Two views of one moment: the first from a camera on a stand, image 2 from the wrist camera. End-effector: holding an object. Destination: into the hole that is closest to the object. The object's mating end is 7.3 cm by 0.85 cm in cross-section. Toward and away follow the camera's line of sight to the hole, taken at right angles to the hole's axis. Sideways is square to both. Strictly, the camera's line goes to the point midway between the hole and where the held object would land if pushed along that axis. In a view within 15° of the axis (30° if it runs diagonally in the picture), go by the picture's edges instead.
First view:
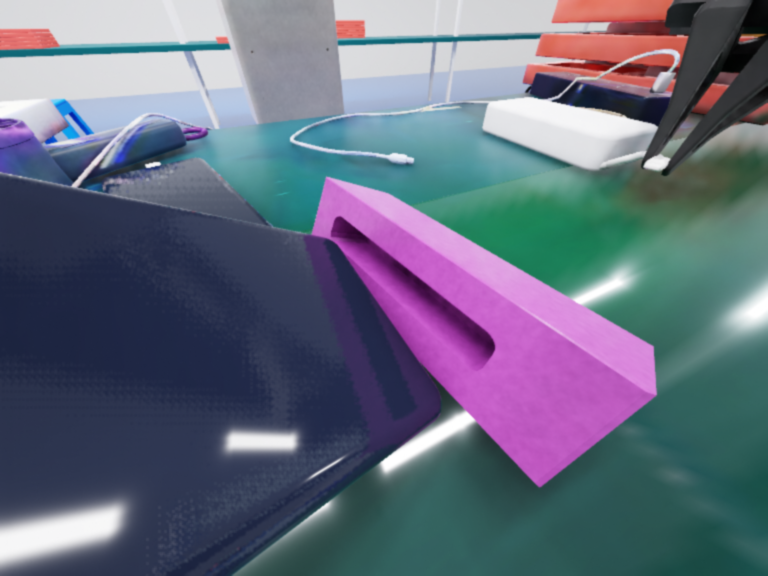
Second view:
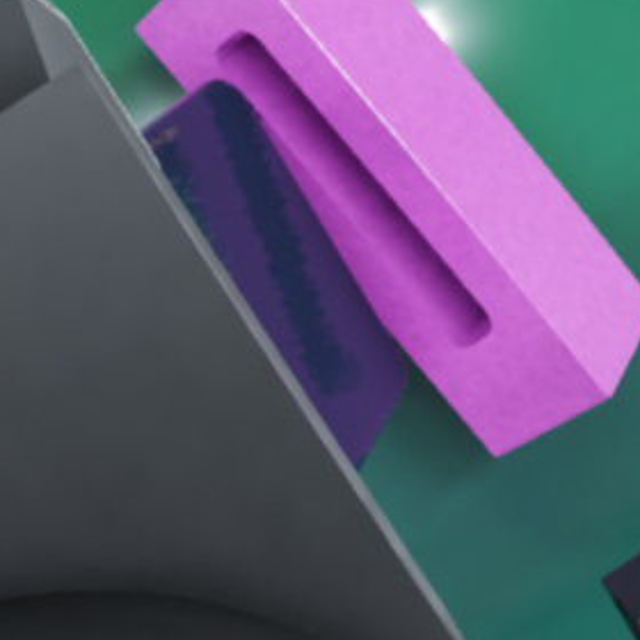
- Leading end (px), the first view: x=375, y=312
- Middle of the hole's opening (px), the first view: x=390, y=275
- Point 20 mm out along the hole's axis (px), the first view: x=338, y=278
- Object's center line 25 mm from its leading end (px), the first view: x=312, y=318
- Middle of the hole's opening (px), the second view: x=355, y=190
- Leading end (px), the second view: x=311, y=233
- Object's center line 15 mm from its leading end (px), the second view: x=283, y=266
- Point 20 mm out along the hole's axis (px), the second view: x=307, y=236
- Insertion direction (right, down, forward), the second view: [0.44, -0.47, 0.76]
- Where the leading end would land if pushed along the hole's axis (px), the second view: x=313, y=231
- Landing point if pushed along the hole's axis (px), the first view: x=378, y=312
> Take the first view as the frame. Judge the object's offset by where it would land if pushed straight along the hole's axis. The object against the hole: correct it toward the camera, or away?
toward the camera
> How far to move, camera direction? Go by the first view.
7.9 mm toward the camera.
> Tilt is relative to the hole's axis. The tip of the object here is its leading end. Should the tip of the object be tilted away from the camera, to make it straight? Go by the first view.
No
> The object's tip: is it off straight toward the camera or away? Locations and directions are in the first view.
Away, by 6°.
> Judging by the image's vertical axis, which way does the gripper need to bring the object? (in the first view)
Up
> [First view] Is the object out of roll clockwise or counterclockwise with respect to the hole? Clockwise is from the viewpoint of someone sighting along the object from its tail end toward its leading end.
Clockwise
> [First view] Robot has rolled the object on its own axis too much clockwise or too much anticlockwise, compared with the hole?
clockwise
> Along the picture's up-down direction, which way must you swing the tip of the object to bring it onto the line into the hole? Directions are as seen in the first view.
Upward
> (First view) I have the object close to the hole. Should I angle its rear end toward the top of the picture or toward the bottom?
Bottom
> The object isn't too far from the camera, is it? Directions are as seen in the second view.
Yes, it is.
